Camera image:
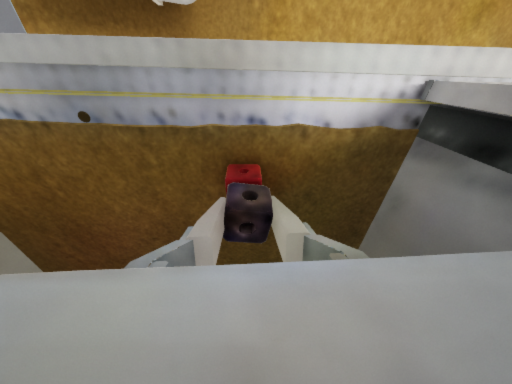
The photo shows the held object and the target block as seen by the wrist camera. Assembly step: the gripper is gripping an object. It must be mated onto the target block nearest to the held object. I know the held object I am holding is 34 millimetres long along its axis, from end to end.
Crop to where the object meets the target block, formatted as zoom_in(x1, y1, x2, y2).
zoom_in(190, 150, 290, 250)
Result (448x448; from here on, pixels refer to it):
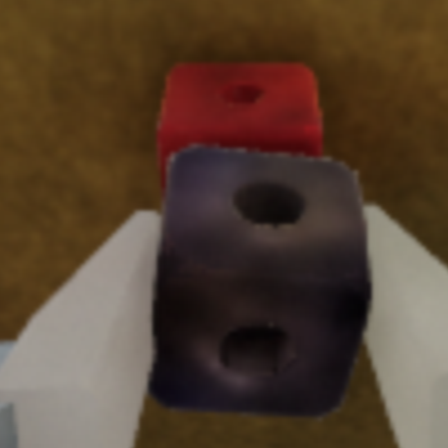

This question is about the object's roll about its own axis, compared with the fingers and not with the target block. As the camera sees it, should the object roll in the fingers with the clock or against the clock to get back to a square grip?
against the clock

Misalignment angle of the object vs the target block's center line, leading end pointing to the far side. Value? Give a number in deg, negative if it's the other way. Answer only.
-2

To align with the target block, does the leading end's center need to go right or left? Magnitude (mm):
2.3 mm left

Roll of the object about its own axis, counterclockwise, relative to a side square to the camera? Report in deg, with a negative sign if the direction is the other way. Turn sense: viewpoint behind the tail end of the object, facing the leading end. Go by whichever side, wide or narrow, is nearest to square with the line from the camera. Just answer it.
-9

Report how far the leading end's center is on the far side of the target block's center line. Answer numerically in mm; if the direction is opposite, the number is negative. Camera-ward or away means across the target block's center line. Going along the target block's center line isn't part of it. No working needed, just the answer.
-3.7

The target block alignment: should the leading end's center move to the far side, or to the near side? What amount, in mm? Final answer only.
3.7 mm to the far side

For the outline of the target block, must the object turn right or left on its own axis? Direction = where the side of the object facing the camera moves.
Left

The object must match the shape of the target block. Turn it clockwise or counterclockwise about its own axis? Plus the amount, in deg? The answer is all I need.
8° counterclockwise
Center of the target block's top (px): (241, 202)
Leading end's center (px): (253, 220)
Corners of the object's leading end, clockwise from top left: (173, 137), (355, 157), (322, 290), (160, 277)
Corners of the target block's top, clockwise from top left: (158, 135), (321, 134), (315, 261), (169, 263)
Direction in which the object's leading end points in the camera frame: [-0.06, -0.58, 0.81]
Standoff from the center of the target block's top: 11.7 mm
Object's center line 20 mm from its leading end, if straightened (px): (255, 287)
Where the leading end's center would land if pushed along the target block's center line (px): (252, 187)
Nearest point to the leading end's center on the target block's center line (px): (241, 235)
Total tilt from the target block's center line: 2°
